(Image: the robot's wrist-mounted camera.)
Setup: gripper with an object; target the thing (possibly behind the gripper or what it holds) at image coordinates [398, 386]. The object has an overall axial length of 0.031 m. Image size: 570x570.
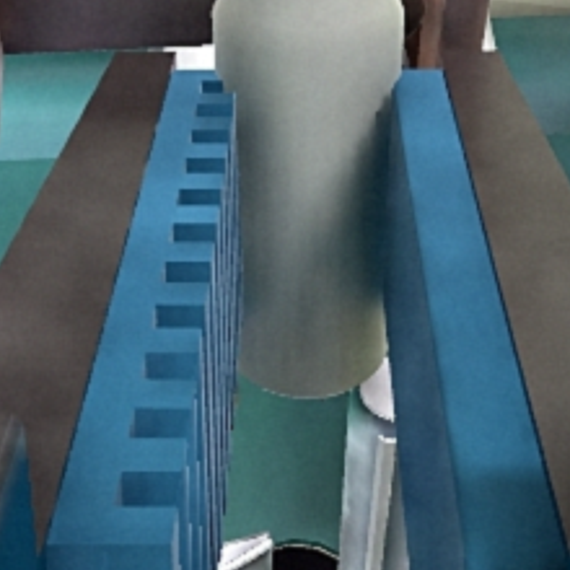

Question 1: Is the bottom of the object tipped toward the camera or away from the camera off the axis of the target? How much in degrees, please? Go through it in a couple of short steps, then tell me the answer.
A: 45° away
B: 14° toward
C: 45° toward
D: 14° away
If it were straight, the object would be seen about 35° from end-on
It's seen about 49° from end-on
Its top leans 49 - 35 = 14° away from the camera, so its bottom points toward the camera
Final answer: B

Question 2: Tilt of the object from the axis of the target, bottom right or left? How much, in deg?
2° right

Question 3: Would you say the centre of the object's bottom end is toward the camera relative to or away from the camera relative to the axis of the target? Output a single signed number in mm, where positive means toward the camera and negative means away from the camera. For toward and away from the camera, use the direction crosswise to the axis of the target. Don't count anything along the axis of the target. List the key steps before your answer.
Bottom at (307, 347), target at (398, 386)
Gap along the axis ≈ 11.5 mm
Pushed straight on, it lands at (305, 435)
Its miss has a component of 55.8 px toward the camera
Scale that way ≈ 11.08 px/mm
Offset = 55.8 / 11.08 = 5.0 mm
Final answer: +5.0

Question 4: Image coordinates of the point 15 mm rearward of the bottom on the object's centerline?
(307, 165)

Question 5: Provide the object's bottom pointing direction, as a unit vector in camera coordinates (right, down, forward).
[0.00, 0.76, 0.65]
